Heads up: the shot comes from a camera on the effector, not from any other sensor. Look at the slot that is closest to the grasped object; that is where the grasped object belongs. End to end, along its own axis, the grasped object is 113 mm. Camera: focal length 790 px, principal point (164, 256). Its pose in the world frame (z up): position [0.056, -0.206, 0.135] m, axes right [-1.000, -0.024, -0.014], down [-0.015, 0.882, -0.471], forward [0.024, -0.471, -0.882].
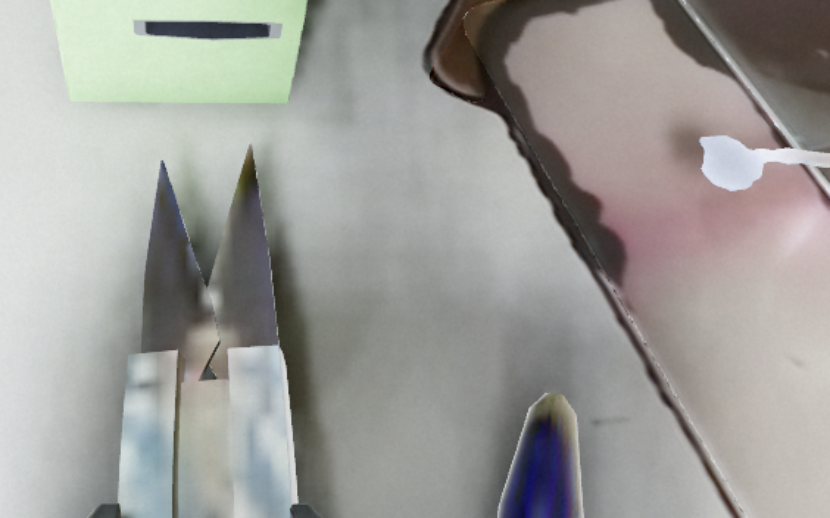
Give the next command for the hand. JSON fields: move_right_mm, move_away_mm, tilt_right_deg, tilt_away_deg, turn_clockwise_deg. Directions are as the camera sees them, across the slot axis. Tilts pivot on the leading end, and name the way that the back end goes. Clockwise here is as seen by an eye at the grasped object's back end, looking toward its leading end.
{"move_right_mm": 0.2, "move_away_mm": -5.3, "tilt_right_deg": -1, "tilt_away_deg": 3, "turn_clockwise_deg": 0}
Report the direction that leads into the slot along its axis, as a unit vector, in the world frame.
[0.00, -1.00, 0.00]
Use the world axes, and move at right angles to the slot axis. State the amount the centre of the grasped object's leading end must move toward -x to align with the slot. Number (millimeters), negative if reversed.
0.0
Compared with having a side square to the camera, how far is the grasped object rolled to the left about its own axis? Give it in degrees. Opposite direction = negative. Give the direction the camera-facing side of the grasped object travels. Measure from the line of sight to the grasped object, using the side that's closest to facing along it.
11
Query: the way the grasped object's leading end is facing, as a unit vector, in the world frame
[0.01, -1.00, -0.05]
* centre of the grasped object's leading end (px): (206, 151)
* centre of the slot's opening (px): (207, 30)
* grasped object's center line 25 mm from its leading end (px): (208, 271)
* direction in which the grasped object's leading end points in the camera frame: [0.01, -0.86, 0.51]
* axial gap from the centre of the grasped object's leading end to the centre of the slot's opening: 24.5 mm
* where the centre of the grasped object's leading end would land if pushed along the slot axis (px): (206, 50)
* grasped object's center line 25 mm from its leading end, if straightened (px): (206, 274)
